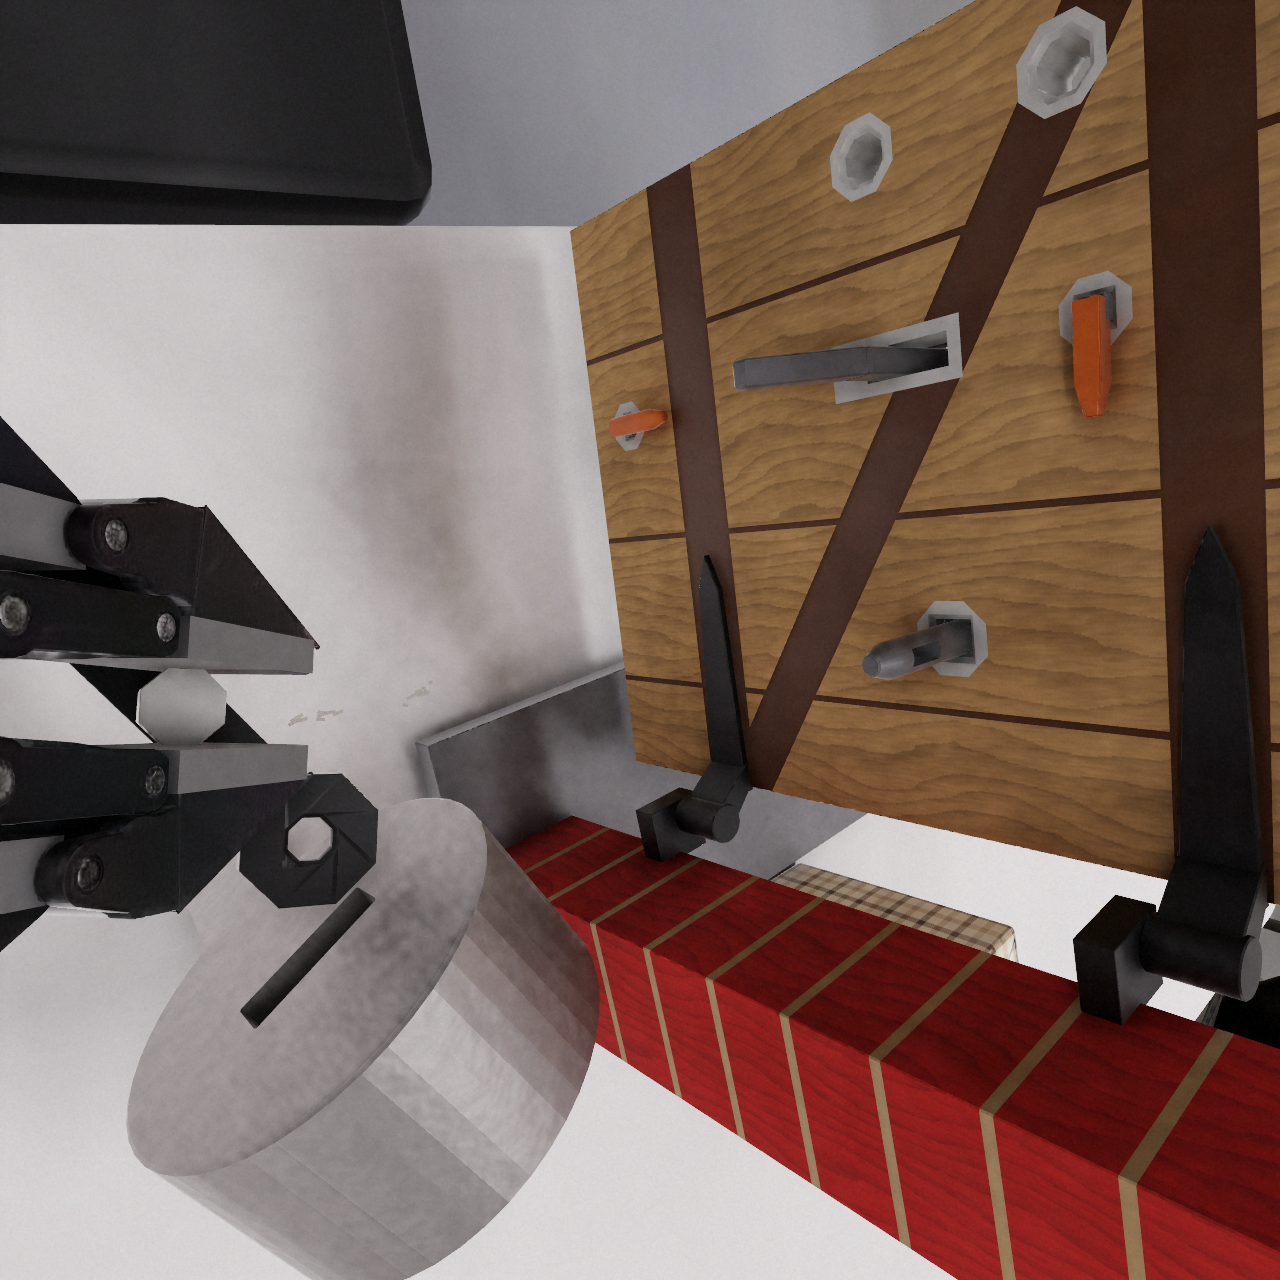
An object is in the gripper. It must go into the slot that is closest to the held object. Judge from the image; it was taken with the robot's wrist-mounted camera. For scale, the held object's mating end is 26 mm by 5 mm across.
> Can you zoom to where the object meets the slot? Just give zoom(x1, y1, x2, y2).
zoom(0, 560, 580, 1140)
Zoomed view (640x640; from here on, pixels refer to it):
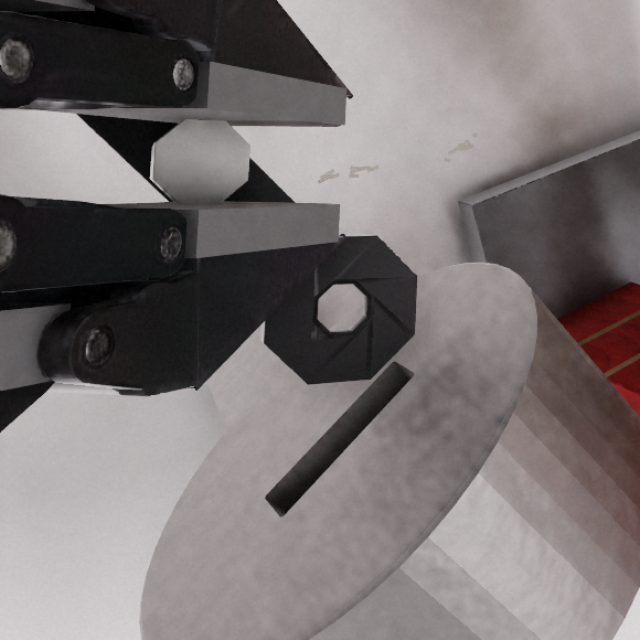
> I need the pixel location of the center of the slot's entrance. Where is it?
(341, 434)
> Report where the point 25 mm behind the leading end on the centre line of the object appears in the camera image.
(294, 261)
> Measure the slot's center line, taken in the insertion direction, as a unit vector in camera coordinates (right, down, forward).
[0.49, 0.76, 0.43]
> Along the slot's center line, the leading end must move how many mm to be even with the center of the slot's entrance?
4.8 mm
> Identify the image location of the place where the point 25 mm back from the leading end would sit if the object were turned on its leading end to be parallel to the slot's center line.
(300, 263)
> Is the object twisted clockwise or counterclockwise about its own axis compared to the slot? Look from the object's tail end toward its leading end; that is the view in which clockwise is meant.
Clockwise
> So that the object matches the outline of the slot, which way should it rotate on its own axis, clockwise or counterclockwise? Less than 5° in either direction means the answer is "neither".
neither
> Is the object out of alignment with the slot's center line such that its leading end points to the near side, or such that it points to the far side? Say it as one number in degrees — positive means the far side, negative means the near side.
-11
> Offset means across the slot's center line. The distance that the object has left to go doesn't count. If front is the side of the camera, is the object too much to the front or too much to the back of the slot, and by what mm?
Too much to the front, 1.0 mm.
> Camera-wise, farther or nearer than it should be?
Nearer
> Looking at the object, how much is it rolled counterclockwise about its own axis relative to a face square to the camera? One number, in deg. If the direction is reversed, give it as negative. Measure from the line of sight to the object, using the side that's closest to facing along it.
3
